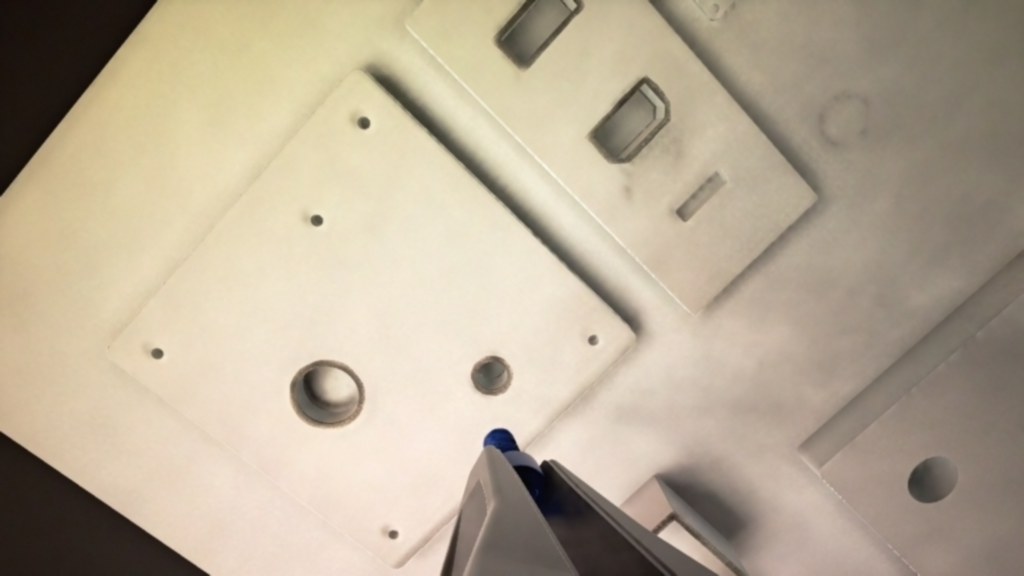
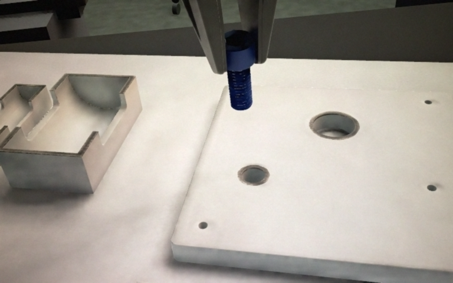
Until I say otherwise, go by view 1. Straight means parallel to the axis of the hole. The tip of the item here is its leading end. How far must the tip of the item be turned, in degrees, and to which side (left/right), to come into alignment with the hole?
7 degrees, right
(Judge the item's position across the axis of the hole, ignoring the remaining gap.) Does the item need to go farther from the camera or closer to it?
Closer to the camera, by 4.6 mm.
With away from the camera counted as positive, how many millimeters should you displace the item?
-4.6 mm
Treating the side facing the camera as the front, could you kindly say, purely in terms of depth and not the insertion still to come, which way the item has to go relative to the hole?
Toward the front
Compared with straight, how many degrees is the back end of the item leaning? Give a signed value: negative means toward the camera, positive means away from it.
-7°
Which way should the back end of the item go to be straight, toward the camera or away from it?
Away from the camera, by 7°.
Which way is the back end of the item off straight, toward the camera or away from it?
Toward the camera, by 7°.
